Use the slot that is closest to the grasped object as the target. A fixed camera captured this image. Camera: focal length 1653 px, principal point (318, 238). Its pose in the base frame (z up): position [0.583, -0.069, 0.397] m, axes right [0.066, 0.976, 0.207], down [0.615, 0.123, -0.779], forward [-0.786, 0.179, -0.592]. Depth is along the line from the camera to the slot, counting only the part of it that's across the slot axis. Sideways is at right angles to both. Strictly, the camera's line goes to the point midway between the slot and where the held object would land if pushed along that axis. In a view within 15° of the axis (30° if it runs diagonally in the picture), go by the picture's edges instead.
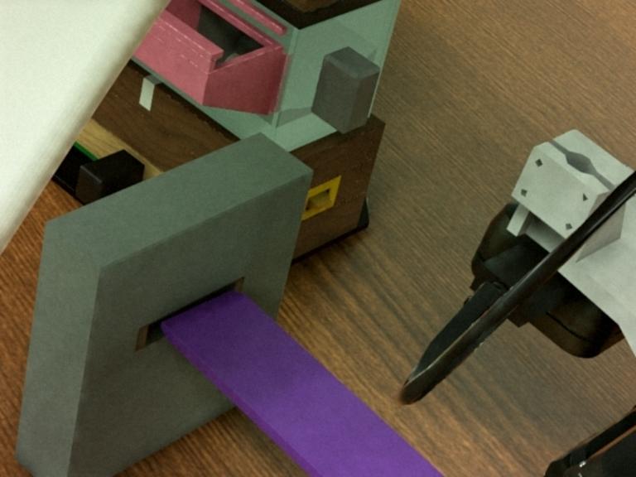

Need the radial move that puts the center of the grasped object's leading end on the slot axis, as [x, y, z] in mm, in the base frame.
[0.1, -0.1, -3.6]
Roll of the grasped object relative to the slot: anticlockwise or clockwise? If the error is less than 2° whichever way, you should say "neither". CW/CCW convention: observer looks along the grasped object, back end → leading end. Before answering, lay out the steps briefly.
Across its leading end, its midline runs from (159, 324) to (232, 290)
Matched to the slot, that would run from (159, 326) to (233, 288)
So it's rolled about 3° clockwise
Final answer: Clockwise
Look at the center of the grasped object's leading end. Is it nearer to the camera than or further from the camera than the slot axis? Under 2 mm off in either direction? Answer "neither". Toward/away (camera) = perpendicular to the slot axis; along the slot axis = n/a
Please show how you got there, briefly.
Leading end at (197, 307), slot at (191, 313)
Gap along the axis ≈ 1.7 mm
Pushed straight in, it lands at (193, 304)
Its miss has a component of 3.9 px nearer to the camera
Scale that way ≈ 1.53 px/mm
Offset = 3.9 / 1.53 = 2.5 mm
Final answer: Nearer
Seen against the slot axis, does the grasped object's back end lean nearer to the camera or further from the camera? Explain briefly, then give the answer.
If it were straight, the grasped object would be seen about 61° from end-on
It's seen about 65° from end-on
Its back end leans 65 - 61 = 4° further from the camera, so its leading end points nearer to the camera
Final answer: Further
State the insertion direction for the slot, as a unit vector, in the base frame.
[-0.73, -0.68, 0.00]
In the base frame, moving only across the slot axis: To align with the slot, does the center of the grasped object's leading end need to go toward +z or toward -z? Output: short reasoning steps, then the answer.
Move toward the bottom of the picture ≈ 2.6 mm, along [0.50, -0.53, -0.68]
Move further from the camera ≈ 2.6 mm, along [-0.47, 0.50, -0.73]
z: 2.6 × -0.68 + 2.6 × -0.73 = -3.7 mm
Final answer: -z
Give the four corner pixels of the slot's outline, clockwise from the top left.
(148, 325), (236, 281), (231, 301), (144, 345)
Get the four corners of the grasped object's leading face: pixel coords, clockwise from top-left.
(160, 321), (233, 288), (231, 293), (158, 327)
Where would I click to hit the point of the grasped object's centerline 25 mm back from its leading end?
(250, 357)
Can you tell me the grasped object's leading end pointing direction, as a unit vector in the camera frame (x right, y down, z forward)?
[-0.69, -0.60, 0.40]
